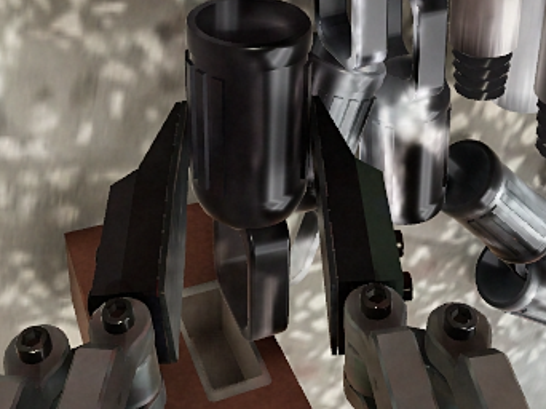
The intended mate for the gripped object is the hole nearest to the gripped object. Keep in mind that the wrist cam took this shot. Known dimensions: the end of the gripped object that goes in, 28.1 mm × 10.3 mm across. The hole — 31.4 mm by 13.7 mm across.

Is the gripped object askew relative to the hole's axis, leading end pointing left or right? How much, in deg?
1° left
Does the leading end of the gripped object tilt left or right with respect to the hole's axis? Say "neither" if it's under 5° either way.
neither
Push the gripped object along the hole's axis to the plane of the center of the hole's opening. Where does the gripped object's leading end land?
(249, 325)
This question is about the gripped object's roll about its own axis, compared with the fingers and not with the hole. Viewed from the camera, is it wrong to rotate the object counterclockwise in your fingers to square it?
Yes
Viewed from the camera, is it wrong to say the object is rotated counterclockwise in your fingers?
No
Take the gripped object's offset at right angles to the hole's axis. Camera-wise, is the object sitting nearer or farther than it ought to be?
farther
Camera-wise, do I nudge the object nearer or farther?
nearer
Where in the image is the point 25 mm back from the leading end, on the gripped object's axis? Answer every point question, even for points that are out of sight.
(251, 233)
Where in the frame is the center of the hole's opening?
(216, 335)
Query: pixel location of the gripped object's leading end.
(249, 311)
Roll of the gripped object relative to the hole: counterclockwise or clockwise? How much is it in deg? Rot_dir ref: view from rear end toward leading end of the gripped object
1° counterclockwise
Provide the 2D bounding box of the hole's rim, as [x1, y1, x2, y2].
[173, 286, 264, 391]
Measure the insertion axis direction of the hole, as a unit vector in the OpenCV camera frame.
[-0.02, 0.90, 0.44]
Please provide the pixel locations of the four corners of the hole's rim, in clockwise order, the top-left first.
(173, 299), (222, 286), (264, 374), (210, 391)
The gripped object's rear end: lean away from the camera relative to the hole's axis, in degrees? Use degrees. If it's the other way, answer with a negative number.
1
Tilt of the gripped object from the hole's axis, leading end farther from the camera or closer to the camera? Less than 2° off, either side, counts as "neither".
neither
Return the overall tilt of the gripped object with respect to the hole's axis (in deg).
1
